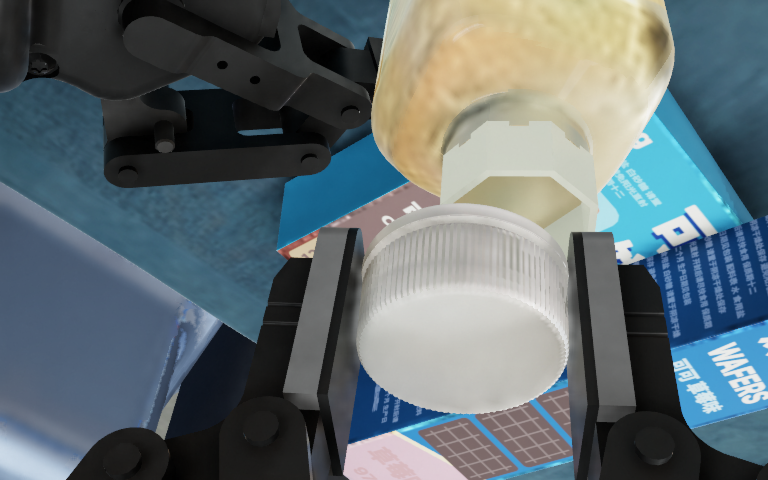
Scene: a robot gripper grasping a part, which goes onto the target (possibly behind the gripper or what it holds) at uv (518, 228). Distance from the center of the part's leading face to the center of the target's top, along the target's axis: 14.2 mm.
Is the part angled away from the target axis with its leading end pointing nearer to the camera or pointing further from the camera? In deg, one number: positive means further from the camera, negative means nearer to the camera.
-1
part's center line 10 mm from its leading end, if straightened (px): (462, 319)
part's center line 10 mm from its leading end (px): (462, 320)
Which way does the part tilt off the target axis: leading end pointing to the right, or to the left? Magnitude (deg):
0°
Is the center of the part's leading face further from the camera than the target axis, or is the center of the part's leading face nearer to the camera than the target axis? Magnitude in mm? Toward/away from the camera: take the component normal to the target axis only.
1.7 mm nearer
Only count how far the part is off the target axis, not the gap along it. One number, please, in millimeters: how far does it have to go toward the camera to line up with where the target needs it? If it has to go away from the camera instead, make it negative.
-1.7 mm
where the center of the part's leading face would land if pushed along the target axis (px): (465, 222)
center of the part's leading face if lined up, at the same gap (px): (519, 283)
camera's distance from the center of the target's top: 17.6 cm
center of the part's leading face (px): (464, 277)
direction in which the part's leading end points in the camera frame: [0.09, -0.71, 0.69]
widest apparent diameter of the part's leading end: 207 px
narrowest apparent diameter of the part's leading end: 138 px
